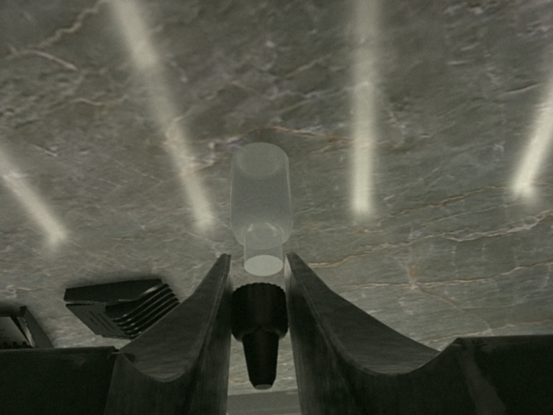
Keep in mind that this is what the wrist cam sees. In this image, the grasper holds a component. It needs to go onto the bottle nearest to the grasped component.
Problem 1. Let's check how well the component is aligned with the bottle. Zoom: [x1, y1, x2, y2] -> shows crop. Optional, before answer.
[190, 215, 390, 415]
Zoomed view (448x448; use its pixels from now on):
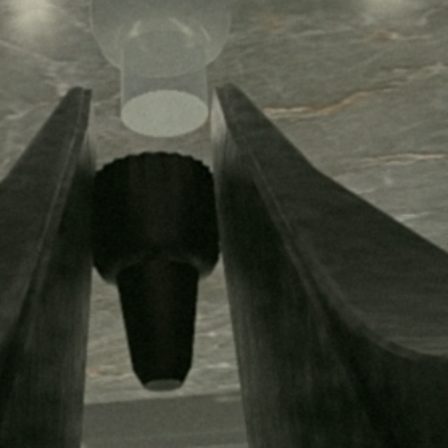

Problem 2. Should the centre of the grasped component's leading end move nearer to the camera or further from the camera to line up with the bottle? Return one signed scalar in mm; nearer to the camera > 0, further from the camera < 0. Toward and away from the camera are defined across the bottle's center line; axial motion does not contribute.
-3

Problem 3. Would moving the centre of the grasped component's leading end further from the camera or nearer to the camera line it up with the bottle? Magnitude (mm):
further, 3 mm

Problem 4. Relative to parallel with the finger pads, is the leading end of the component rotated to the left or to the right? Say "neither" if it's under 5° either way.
neither

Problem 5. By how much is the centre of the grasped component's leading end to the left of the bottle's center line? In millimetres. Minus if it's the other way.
2

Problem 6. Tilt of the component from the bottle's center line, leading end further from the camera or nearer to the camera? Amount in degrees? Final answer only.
nearer, 2°
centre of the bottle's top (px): [164, 114]
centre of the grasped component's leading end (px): [152, 179]
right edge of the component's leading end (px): [213, 175]
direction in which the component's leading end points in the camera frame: [-0.07, -0.81, 0.59]
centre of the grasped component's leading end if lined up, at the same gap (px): [167, 191]
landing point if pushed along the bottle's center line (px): [150, 101]
